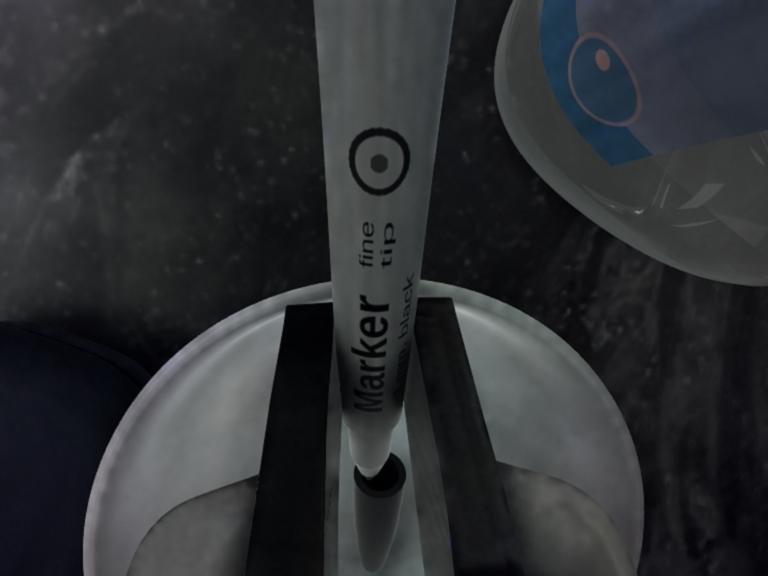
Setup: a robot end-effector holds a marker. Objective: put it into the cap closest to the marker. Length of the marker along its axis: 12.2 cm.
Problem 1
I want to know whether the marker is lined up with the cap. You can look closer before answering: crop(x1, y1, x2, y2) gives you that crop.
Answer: crop(260, 370, 460, 570)
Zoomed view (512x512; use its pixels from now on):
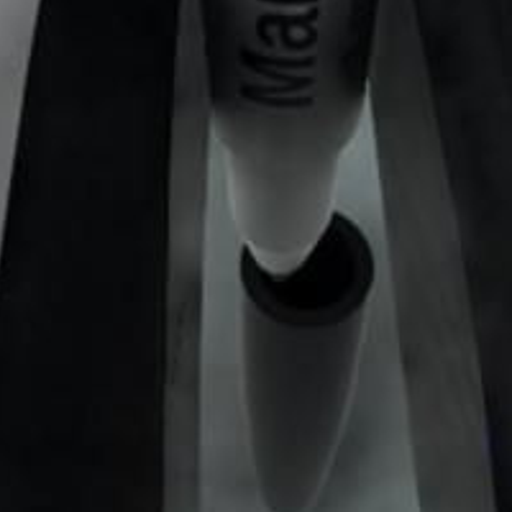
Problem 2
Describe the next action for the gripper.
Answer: Tilt the marker's tail end 12° away from the viewer, pivoting on its leading end. Move the marker 2.5 mm to the right and 3.6 mm away from the viewer. Then slide it straight in.
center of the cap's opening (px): [307, 264]
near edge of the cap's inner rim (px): [304, 310]
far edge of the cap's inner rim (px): [309, 220]
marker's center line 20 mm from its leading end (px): [282, 185]
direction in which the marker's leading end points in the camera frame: [-0.04, 0.67, 0.74]
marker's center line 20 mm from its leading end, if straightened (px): [287, 138]
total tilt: 12°
